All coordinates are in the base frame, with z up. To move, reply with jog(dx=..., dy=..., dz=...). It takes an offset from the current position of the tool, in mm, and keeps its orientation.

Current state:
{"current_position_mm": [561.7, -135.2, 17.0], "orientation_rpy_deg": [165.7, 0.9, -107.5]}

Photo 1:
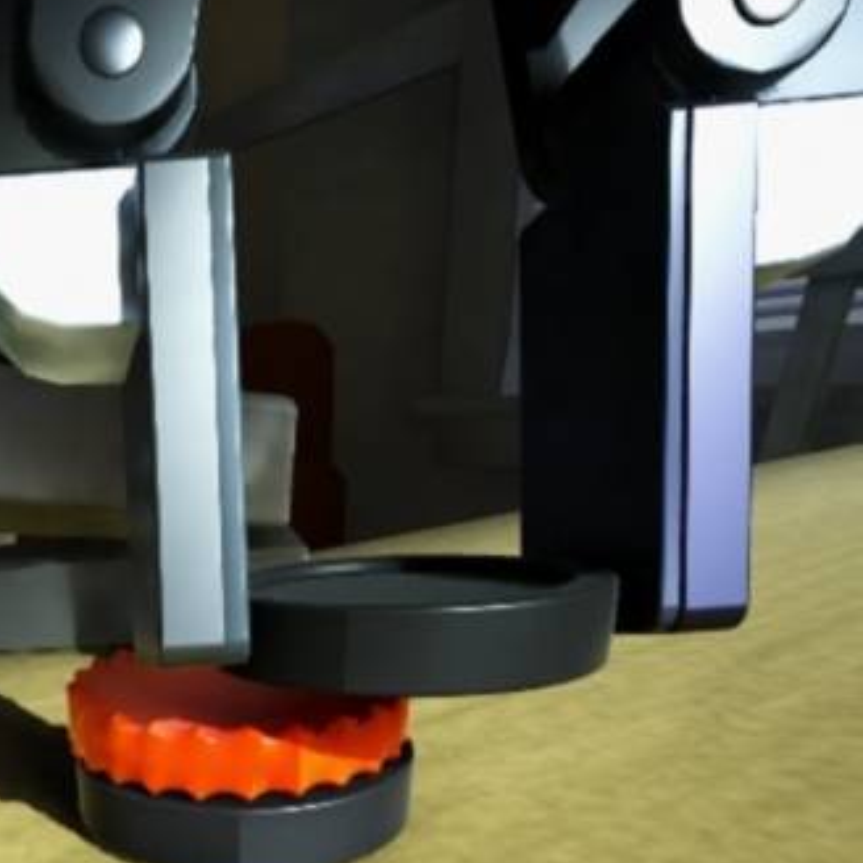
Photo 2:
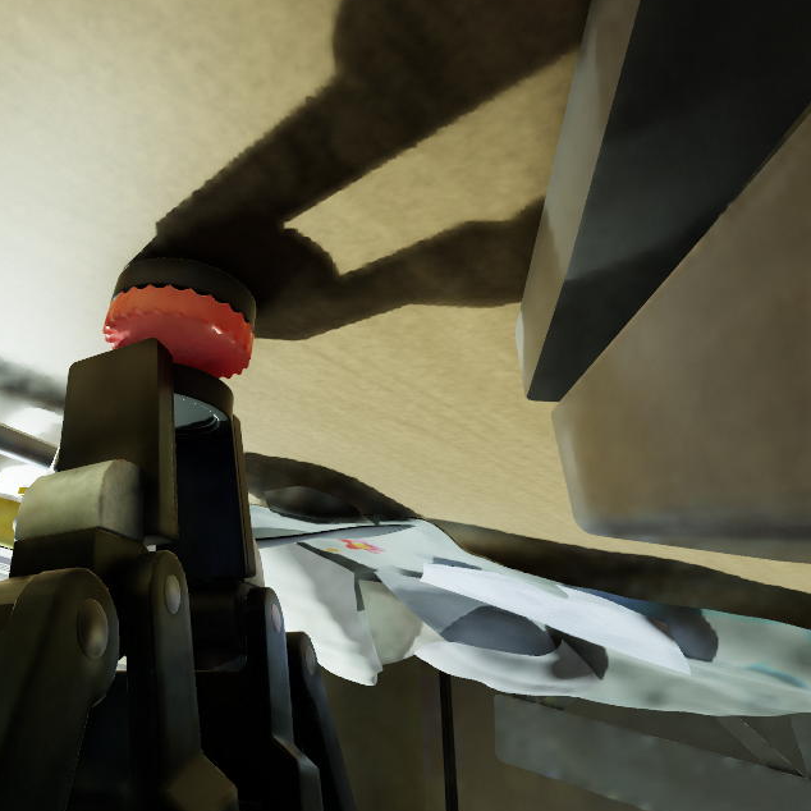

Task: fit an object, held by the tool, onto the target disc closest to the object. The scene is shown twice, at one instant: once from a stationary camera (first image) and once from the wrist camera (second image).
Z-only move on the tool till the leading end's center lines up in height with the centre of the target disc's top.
jog(dx=0.0, dy=0.0, dz=-3.3)
